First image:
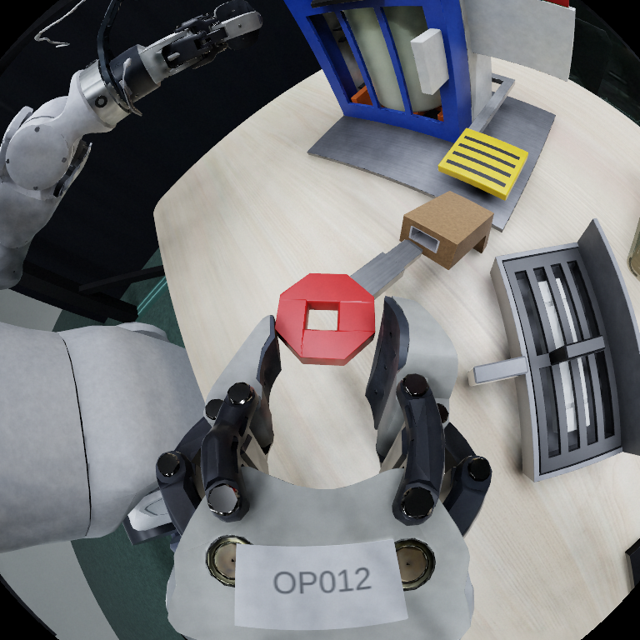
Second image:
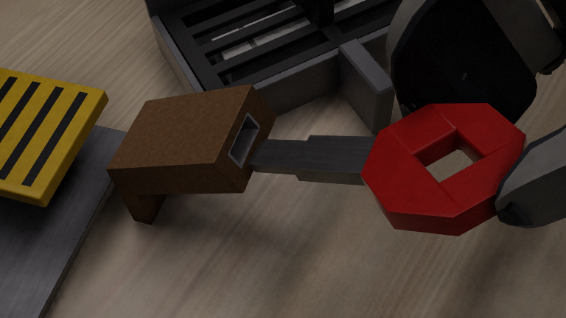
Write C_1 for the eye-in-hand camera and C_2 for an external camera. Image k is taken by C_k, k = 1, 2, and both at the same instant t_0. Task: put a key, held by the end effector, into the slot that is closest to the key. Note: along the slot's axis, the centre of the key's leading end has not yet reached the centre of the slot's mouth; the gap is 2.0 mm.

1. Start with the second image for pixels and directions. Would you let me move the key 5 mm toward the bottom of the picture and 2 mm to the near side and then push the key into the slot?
Not yet. That move goes the wrong way. Tilt the key's back end 5 deg toward the top of the picture and 5 deg to the near side, pivoting on its leading end. Turn it 7 deg counterclockwise, as seen from its back end. Move the key 5 mm toward the top of the picture and 2 mm to the near side. Then slide it straight in.
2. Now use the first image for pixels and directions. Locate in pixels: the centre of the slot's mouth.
(423, 239)
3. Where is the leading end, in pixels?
(415, 245)
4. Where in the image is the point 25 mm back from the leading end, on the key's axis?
(386, 269)
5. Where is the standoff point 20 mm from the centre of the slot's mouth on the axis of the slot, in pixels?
(402, 254)
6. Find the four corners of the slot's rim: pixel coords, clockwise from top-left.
(412, 226), (437, 240), (434, 251), (410, 237)
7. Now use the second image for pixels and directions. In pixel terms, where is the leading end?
(254, 155)
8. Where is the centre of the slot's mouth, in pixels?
(244, 140)
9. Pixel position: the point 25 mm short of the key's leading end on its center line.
(318, 158)
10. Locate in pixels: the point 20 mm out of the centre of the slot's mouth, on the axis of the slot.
(292, 136)
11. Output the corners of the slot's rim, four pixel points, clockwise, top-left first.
(247, 114), (258, 128), (241, 165), (229, 153)
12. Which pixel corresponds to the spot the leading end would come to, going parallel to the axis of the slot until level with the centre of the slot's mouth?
(249, 155)
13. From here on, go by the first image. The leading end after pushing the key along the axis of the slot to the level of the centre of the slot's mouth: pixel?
(417, 244)
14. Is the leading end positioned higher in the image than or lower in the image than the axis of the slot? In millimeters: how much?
0 mm
